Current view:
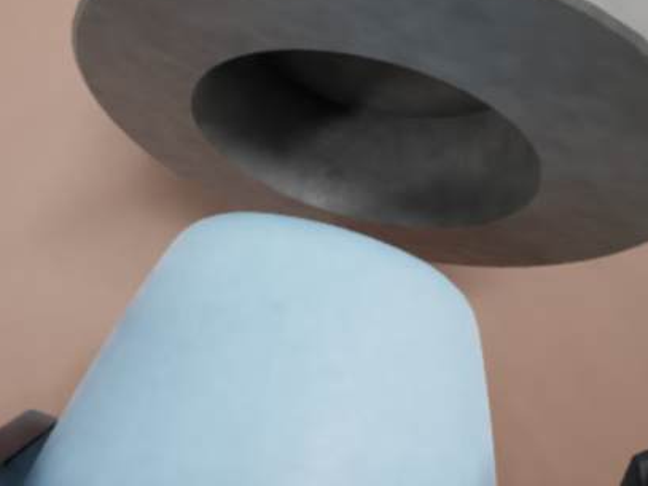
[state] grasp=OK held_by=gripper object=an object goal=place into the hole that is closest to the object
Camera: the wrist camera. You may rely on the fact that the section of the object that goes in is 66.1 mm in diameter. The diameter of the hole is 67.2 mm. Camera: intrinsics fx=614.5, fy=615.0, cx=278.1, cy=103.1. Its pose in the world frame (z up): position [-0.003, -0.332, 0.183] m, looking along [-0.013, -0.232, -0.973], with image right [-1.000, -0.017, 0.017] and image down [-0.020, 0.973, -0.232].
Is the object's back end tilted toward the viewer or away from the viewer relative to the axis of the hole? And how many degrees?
Toward, 1°
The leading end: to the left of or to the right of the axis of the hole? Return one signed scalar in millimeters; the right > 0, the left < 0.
-0.3
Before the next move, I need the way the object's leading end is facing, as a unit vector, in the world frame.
[-0.26, -0.92, -0.27]
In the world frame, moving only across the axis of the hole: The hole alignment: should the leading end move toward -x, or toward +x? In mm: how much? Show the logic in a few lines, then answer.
Move to the right ≈ 0.3 mm, along [-0.96, 0.25, 0.09]
Move away from the viewer ≈ -4.4 mm, along [-0.02, 0.28, -0.96]
x: 0.3 × -0.96 + -4.4 × -0.02 = -0.2 mm
Final answer: -x, 0.2 mm
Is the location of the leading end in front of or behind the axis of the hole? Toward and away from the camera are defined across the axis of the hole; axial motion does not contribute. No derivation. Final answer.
Behind
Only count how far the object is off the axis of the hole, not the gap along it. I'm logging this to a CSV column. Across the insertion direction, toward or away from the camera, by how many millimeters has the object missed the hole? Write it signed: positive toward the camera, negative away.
-4.4
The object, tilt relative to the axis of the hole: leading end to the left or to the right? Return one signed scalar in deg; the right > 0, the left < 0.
0
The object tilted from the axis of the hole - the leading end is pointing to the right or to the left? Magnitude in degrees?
0°
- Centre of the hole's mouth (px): (354, 155)
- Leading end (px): (325, 263)
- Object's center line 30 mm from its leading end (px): (281, 442)
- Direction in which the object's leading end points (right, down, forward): [0.28, -0.83, 0.48]
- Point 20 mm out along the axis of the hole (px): (330, 253)
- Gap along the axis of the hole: 20.8 mm
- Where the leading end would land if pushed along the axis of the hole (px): (350, 164)
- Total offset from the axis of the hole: 4.4 mm
